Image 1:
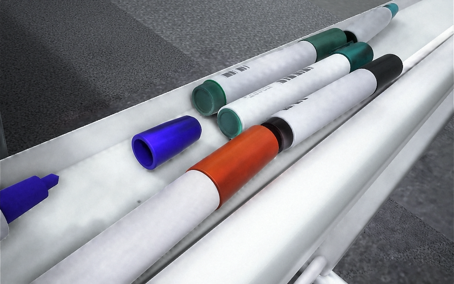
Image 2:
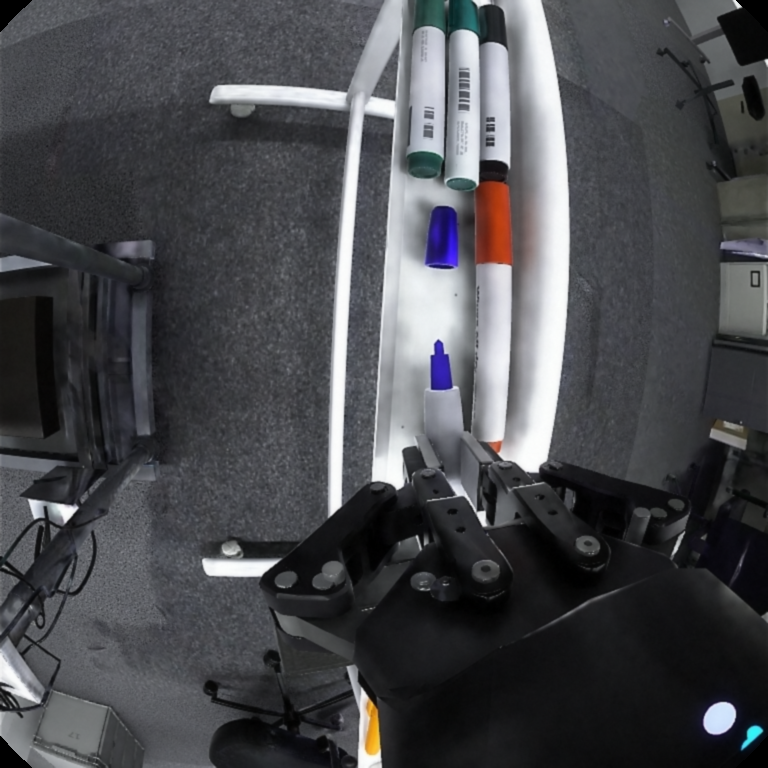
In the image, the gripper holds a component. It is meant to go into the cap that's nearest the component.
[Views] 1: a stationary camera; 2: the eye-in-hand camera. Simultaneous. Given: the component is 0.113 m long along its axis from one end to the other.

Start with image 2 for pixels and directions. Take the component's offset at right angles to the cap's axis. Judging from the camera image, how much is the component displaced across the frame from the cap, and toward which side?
0.7 mm toward the right
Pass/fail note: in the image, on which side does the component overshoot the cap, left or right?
Right
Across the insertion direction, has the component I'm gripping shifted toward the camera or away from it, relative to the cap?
It has shifted toward the camera.
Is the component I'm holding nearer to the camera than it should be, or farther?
It's nearer than it should be.
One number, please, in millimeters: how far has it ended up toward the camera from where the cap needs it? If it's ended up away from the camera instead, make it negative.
+7.1 mm
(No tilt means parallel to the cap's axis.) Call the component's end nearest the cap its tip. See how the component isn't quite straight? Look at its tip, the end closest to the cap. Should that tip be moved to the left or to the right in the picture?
Right
